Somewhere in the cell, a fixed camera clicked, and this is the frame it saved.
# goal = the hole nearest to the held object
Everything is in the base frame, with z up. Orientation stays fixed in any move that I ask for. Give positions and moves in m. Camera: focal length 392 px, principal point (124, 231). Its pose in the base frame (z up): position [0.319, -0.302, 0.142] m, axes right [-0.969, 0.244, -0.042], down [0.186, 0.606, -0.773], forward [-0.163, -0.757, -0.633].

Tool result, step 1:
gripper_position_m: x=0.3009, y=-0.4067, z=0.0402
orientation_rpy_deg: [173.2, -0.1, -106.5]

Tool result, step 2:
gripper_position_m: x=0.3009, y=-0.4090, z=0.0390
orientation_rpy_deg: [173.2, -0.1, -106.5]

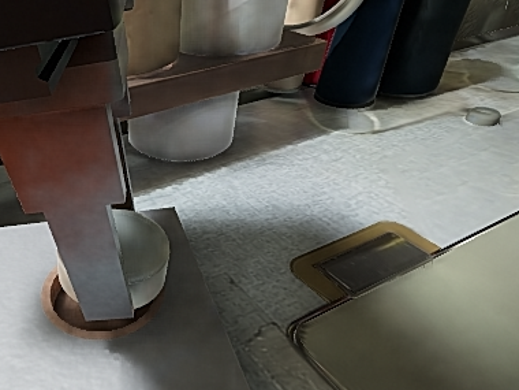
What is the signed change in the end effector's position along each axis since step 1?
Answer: x=0.0000, y=-0.0023, z=-0.0012
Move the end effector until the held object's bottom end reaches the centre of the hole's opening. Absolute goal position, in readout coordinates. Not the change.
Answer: x=0.3050, y=-0.4102, z=0.0298
